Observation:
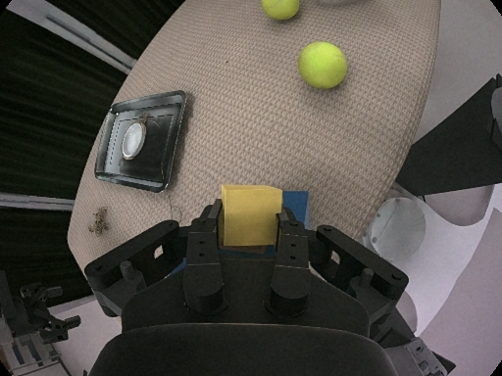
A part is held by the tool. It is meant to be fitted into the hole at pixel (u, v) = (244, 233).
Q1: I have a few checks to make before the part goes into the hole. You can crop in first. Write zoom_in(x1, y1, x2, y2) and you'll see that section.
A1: zoom_in(130, 150, 320, 340)
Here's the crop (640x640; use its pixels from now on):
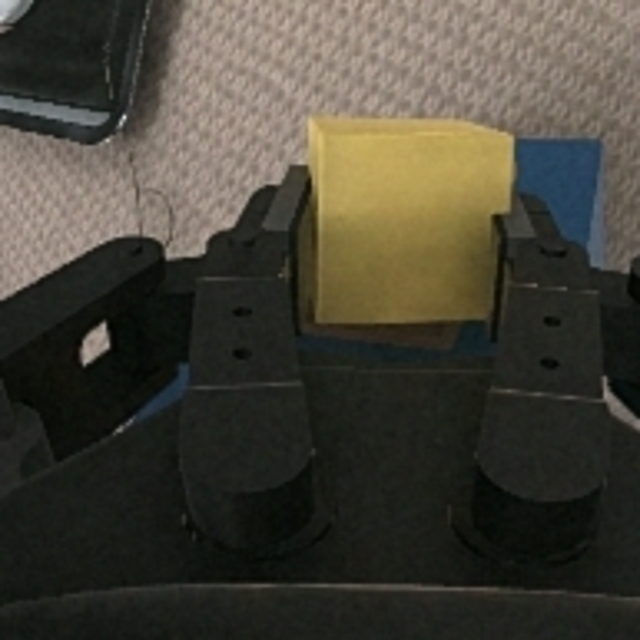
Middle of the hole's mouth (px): (387, 283)
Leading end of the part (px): (396, 294)
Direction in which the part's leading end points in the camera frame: [-0.04, 1.00, 0.08]
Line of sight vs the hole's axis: 55°
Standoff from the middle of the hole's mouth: 12.0 mm
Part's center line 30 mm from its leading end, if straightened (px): (374, 169)
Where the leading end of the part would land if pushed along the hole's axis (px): (403, 336)
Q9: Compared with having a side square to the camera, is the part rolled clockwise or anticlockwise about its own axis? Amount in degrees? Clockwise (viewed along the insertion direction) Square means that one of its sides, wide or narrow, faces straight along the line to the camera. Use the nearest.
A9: Anticlockwise, 11°
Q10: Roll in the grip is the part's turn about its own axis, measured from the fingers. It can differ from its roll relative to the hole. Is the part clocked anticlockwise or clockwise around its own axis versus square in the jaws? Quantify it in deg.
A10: Anticlockwise, 10°
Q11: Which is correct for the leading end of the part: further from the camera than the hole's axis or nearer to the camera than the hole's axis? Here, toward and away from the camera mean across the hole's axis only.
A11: Nearer
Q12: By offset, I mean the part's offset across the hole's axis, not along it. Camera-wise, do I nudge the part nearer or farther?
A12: farther
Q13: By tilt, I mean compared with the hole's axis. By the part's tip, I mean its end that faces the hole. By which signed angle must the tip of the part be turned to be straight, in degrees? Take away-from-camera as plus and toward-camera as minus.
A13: +18°
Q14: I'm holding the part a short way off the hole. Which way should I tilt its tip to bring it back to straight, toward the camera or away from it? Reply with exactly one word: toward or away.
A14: away
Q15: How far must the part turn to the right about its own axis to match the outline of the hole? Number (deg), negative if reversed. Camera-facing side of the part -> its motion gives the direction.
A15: -29
